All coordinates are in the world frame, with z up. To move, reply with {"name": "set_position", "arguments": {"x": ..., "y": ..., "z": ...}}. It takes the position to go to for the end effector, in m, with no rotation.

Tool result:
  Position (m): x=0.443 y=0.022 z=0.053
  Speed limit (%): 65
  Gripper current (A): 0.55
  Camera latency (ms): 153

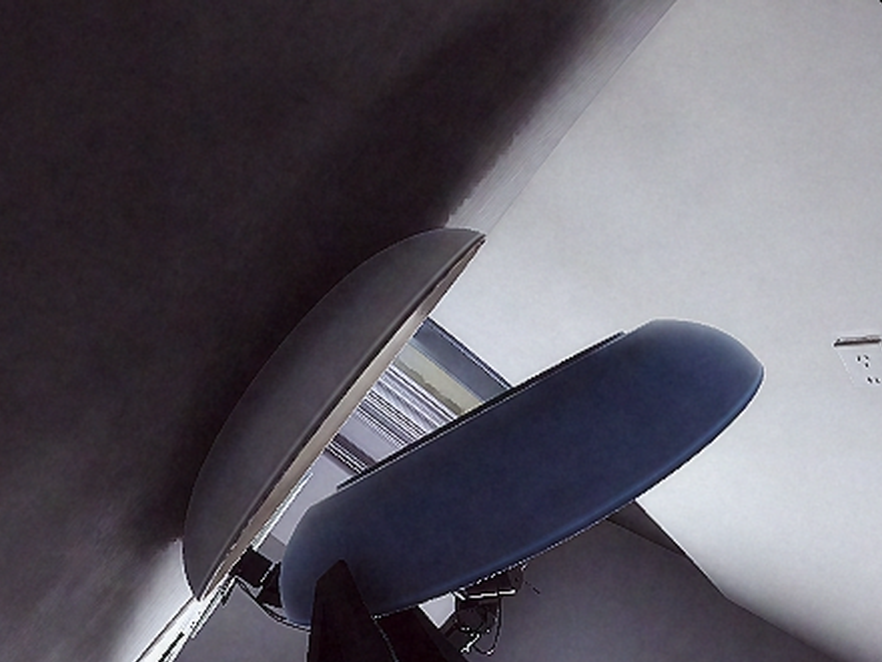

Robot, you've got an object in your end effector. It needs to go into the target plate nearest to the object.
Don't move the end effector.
{"name": "set_position", "arguments": {"x": 0.443, "y": 0.022, "z": 0.053}}
